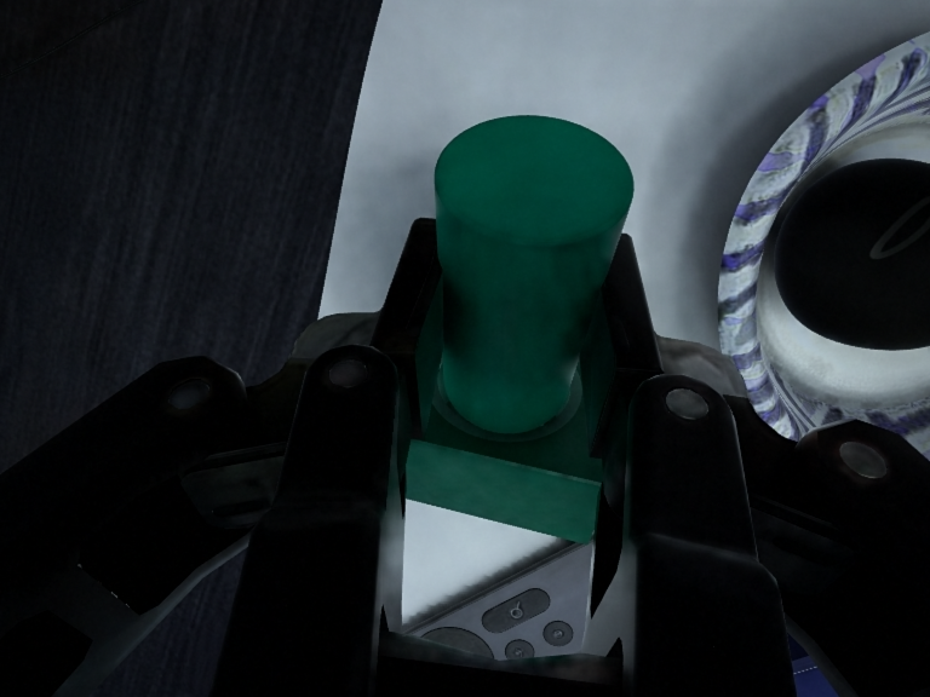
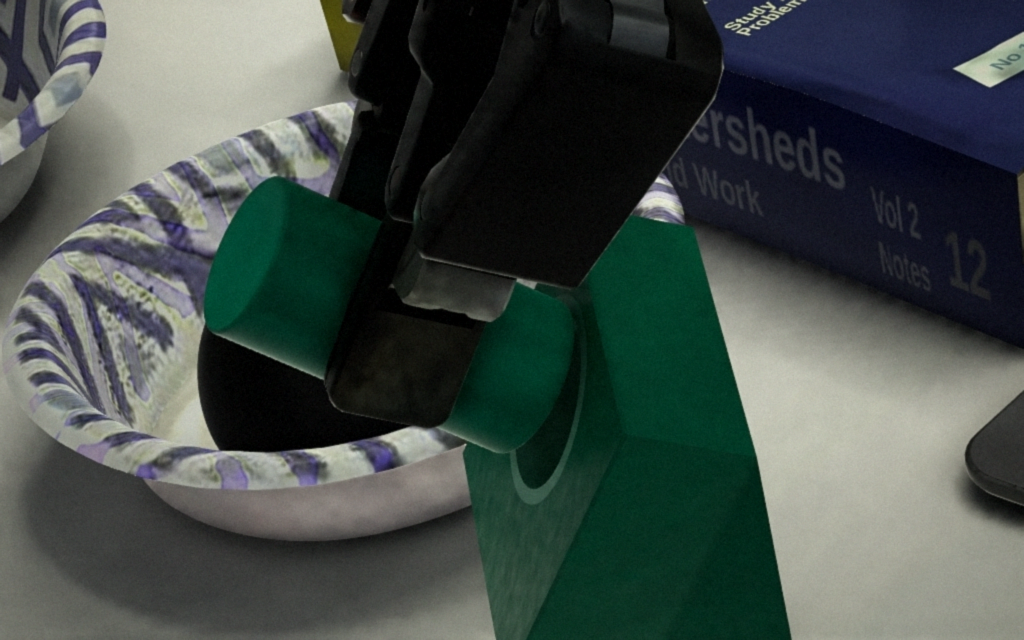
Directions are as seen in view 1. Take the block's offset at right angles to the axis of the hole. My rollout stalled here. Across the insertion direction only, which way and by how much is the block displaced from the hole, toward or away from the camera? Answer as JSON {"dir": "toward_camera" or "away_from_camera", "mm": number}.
{"dir": "toward_camera", "mm": 3.5}

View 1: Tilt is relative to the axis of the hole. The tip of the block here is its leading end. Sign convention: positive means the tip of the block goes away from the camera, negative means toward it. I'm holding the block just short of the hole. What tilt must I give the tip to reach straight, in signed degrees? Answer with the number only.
-14
